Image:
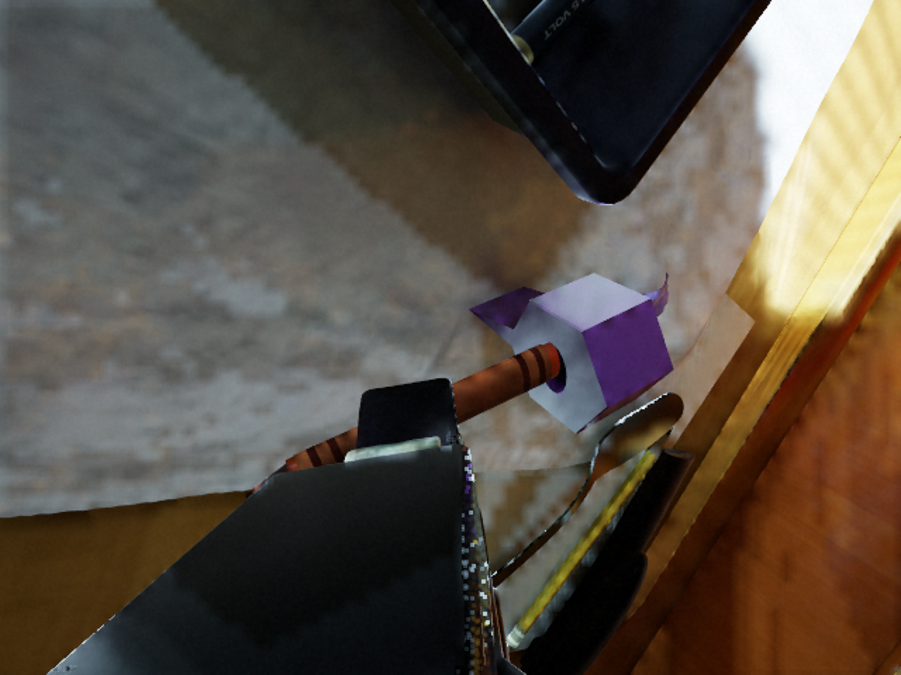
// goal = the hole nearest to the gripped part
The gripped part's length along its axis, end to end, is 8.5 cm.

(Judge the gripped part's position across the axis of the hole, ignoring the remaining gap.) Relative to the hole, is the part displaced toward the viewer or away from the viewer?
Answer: Toward the viewer

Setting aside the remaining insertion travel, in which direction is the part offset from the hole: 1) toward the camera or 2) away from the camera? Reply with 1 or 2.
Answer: 1

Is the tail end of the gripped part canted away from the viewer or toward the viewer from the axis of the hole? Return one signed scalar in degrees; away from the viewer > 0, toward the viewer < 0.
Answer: +6.8

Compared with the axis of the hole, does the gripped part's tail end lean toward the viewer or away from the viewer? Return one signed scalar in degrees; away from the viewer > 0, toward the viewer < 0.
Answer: +6.8

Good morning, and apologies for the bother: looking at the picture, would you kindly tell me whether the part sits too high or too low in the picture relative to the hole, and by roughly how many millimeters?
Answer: Too high, by 2.5 mm

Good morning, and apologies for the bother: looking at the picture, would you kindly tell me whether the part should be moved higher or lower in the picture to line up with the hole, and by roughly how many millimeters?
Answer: Lower, by 2.5 mm

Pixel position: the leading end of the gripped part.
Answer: (553, 358)

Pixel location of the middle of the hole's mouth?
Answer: (552, 368)

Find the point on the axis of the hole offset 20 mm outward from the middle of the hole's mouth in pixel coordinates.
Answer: (499, 395)

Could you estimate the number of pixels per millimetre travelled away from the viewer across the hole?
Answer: 1.8

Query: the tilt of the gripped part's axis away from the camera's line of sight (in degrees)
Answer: 64.0°

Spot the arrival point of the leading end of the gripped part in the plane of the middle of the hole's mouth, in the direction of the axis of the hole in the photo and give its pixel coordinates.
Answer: (569, 350)
